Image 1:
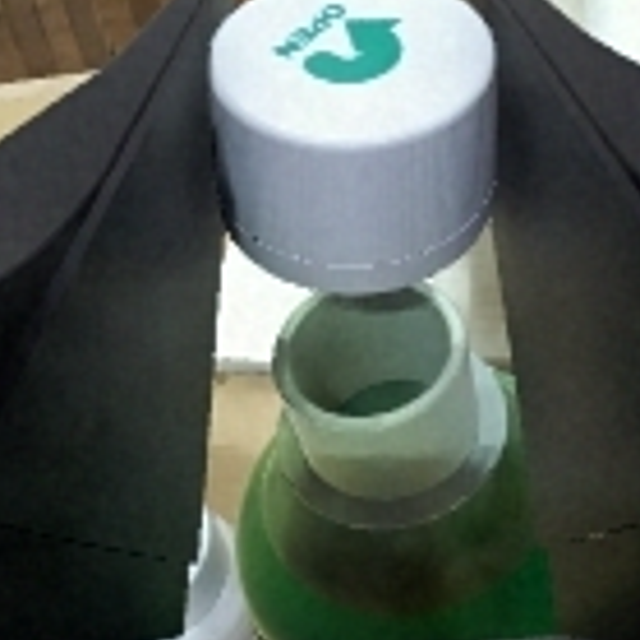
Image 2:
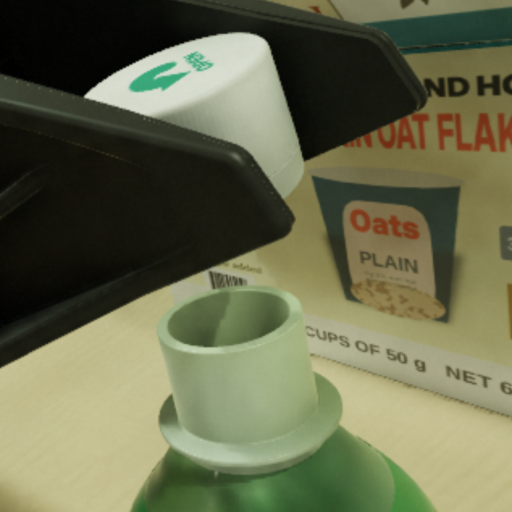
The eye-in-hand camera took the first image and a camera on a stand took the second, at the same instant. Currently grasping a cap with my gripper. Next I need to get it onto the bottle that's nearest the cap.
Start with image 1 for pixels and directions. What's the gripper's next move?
Swing the cap's upper end 9° left, pivoting on its bottom. Move the cap 4 mm left and 3 mm towards the camera. Then slide it straight on.
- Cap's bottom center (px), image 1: (355, 191)
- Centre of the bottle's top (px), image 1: (367, 346)
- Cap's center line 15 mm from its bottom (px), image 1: (352, 88)
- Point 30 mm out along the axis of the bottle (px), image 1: (321, 189)
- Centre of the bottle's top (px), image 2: (226, 316)
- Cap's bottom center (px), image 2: (202, 192)
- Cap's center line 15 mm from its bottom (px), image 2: (175, 108)
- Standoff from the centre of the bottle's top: 25 mm
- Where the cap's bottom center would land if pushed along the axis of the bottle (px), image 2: (231, 327)
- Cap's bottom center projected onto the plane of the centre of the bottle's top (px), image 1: (390, 322)
